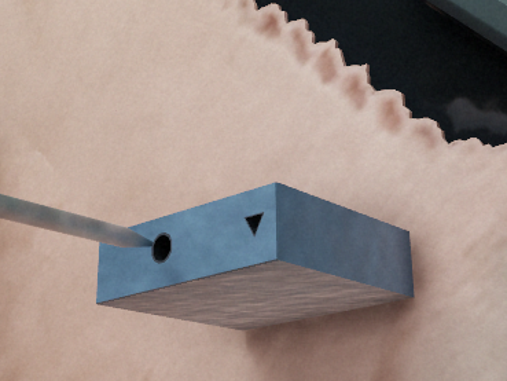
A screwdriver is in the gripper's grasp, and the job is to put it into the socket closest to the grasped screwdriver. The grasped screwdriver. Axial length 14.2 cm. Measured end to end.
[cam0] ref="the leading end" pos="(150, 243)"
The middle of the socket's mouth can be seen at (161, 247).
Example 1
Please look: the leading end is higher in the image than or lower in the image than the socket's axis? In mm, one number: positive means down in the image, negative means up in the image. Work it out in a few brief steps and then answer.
Leading end at (150, 243), socket at (161, 247)
Gap along the axis ≈ 3.3 mm
Pushed straight in, it lands at (162, 246)
Its miss has a component of 1.3 px up in the image
Scale that way ≈ 5.01 px/mm
Offset = 1.3 / 5.01 = 0.3 mm
=> -0.3

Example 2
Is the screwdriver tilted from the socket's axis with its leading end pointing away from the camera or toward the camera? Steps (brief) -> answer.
Leading end at (150, 243)
30 mm back along its center line: (34, 217)
If it were straight, that would be at (21, 210)
The difference has a component of 12.8 px toward the camera
At about 3.24 px/mm, that's 12.8 / 3.24 = 4.0 mm
Its tail end leans asin(4.0 / 30) = 8° that way, so its leading end points away from the camera
=> Away

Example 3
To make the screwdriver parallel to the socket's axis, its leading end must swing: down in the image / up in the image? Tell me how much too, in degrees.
1° down
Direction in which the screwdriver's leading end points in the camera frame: [0.51, 0.23, 0.83]
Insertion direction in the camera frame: [0.61, 0.27, 0.75]
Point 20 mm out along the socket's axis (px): (81, 227)
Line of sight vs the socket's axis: 49°
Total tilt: 8°
